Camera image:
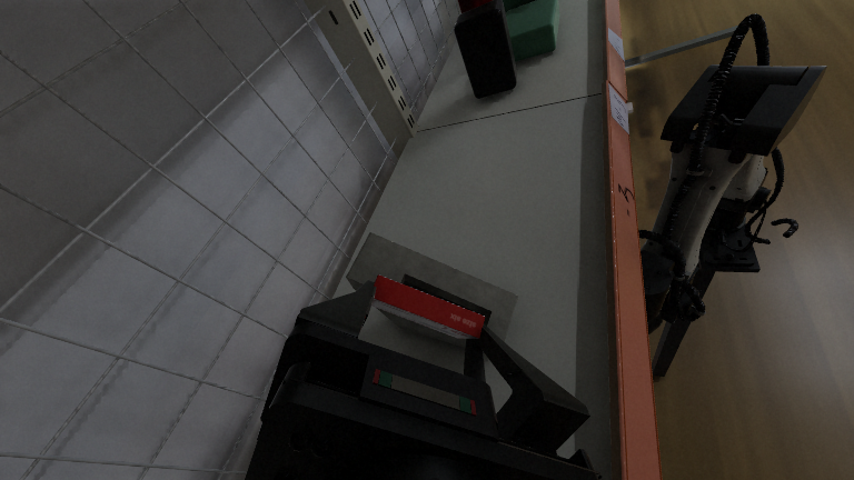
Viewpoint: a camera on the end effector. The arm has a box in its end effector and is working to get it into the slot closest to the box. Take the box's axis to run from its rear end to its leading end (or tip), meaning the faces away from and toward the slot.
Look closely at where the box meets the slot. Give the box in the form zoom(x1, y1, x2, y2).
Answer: zoom(250, 210, 500, 460)
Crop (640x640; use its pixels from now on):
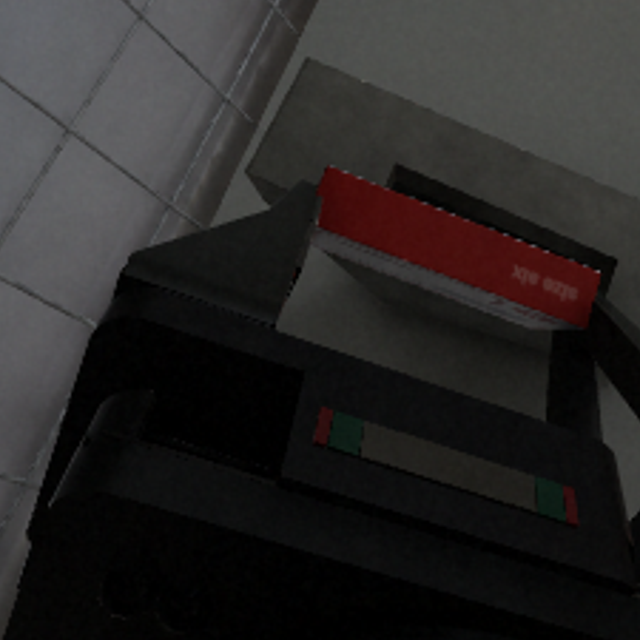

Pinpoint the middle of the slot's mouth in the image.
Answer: (496, 233)

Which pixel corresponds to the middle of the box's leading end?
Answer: (422, 260)

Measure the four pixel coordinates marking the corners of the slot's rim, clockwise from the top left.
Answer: (395, 162), (618, 259), (602, 308), (374, 207)

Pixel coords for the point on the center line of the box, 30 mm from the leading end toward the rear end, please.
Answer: (451, 250)

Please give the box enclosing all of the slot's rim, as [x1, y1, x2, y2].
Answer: [374, 162, 618, 308]

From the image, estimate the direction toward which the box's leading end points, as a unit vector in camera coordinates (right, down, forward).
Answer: [-0.25, 0.28, 0.93]

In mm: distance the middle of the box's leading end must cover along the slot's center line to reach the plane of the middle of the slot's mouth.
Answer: Hard to tell when looking along the axis: roughly 1 to 24 mm. A side view would help.

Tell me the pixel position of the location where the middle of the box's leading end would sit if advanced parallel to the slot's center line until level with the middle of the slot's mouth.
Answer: (421, 264)

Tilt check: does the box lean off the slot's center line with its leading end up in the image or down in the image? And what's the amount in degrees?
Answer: up, 3.8°

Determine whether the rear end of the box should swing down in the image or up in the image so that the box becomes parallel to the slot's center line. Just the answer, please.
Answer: up

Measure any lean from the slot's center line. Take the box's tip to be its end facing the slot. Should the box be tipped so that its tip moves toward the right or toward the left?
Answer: Its tip should move toward the right.

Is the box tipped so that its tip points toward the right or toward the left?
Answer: Its tip points toward the left.

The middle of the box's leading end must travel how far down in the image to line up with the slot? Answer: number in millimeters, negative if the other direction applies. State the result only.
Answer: -8.4

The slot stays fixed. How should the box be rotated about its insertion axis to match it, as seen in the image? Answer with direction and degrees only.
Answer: clockwise 4.5 degrees

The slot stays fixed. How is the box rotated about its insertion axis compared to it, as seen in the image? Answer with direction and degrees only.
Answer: counterclockwise 4.5 degrees

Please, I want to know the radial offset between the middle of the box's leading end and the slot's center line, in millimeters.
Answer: 21.8 mm
